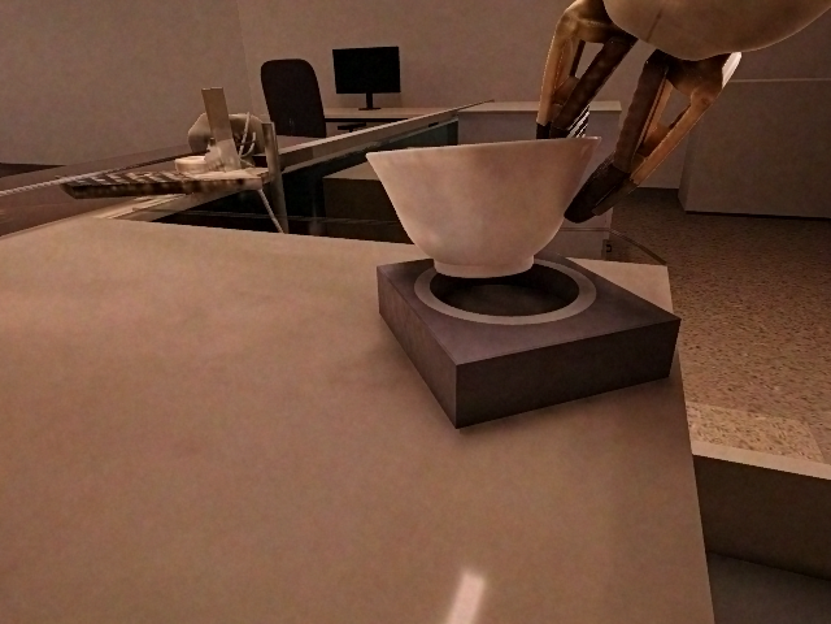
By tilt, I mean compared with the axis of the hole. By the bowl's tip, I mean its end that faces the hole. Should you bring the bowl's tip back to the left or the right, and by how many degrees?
The left, 3°
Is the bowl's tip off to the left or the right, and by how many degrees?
The right, 3°
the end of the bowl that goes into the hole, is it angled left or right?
right
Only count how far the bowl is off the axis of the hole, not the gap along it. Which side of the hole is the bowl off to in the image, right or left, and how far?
Left, 12 mm
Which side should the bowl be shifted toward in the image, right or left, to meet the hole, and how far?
Right, 12 mm
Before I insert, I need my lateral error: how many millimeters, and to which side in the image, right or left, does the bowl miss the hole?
12 mm, left
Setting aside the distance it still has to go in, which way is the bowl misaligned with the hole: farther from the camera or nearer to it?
Farther
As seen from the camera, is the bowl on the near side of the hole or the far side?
far
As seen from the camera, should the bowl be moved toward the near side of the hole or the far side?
near
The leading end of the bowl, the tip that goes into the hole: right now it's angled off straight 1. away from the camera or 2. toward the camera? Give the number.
2
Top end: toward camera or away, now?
away
